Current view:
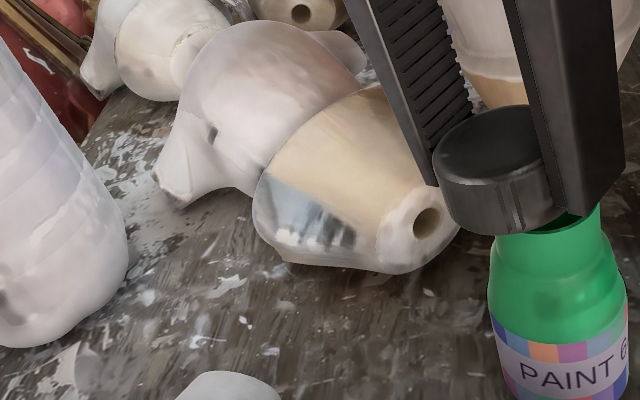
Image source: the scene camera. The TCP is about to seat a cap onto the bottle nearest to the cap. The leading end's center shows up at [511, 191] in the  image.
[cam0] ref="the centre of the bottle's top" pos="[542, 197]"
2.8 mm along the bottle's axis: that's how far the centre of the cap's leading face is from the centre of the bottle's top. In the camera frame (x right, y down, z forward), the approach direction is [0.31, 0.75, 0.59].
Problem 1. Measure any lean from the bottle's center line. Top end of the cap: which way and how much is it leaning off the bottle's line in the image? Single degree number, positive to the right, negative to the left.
-5.5°

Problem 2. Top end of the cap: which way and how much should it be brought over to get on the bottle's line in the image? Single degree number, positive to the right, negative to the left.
5.5°

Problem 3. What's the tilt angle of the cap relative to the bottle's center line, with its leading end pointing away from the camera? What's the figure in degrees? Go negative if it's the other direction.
-3.4

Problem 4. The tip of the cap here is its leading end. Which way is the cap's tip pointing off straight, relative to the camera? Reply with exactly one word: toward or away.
toward

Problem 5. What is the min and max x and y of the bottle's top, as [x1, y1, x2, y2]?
[488, 165, 598, 234]

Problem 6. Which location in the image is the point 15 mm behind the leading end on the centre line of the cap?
[498, 147]

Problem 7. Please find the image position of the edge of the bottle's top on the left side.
[488, 204]

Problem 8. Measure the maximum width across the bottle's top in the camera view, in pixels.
111 px

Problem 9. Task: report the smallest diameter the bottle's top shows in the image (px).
68 px

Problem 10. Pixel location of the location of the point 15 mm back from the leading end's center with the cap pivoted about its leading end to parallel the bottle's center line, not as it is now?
[504, 148]

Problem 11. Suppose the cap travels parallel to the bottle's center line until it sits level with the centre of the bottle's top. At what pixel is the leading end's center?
[513, 199]
